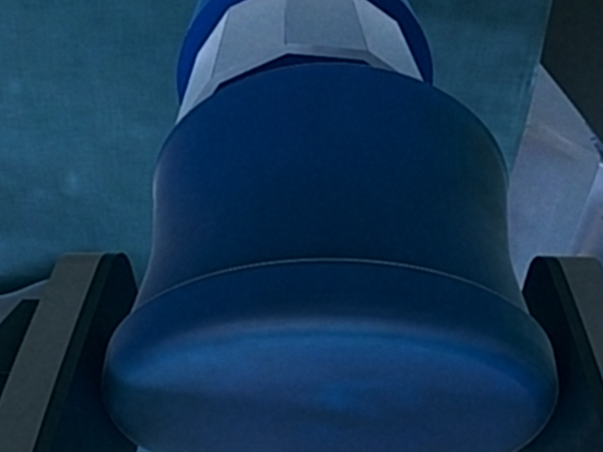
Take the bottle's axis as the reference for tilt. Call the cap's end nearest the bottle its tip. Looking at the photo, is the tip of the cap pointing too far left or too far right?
It's pointing too far right.
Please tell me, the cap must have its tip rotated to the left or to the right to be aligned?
To the left.
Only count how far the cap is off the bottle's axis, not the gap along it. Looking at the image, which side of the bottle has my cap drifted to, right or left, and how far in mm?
Right, 2.4 mm
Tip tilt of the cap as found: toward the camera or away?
As found, the tip is tilted 13° toward the camera.
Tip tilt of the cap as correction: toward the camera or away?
As correction, the tip should be tilted 13° away from the camera.
